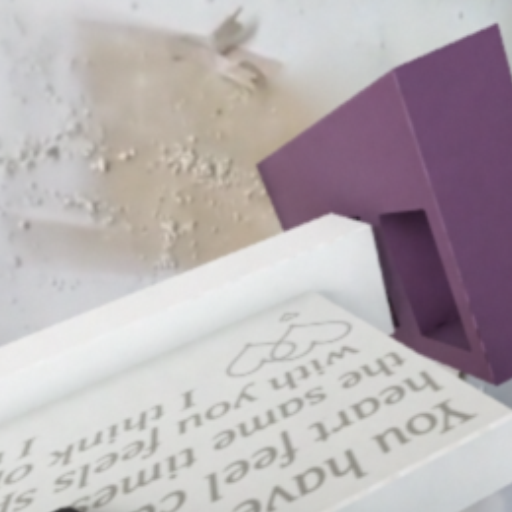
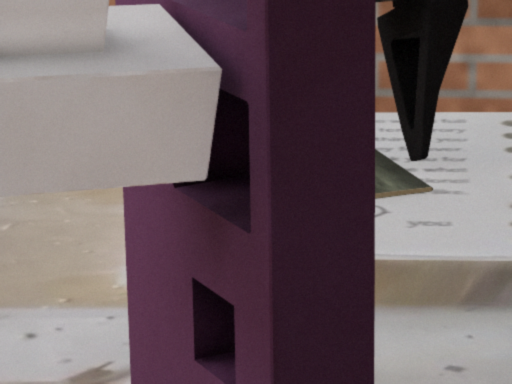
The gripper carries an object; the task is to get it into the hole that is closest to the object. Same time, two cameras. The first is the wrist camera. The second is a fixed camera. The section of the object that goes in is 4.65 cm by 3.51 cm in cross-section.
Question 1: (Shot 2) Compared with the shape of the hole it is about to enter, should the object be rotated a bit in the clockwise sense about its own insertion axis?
No
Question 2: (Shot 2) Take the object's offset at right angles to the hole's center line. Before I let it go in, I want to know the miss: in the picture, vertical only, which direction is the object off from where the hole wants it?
Up
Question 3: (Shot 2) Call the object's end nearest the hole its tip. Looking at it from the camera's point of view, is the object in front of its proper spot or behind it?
front
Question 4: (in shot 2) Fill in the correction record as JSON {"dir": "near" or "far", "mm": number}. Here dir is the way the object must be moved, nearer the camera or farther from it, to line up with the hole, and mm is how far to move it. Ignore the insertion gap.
{"dir": "far", "mm": 1.8}
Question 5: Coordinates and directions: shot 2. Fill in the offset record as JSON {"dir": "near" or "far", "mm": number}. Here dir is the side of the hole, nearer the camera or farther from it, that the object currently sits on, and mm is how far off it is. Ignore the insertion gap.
{"dir": "near", "mm": 1.8}
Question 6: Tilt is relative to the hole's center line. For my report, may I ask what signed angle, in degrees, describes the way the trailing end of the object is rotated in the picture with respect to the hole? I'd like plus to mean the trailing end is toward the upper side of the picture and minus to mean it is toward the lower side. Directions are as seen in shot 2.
+5°
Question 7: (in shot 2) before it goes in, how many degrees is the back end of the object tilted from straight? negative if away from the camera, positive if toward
-2°
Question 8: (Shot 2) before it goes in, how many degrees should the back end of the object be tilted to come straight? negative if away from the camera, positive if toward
+2°
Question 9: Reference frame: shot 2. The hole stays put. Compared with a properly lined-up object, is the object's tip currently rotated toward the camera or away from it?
The tip is rotated 2° toward the camera.
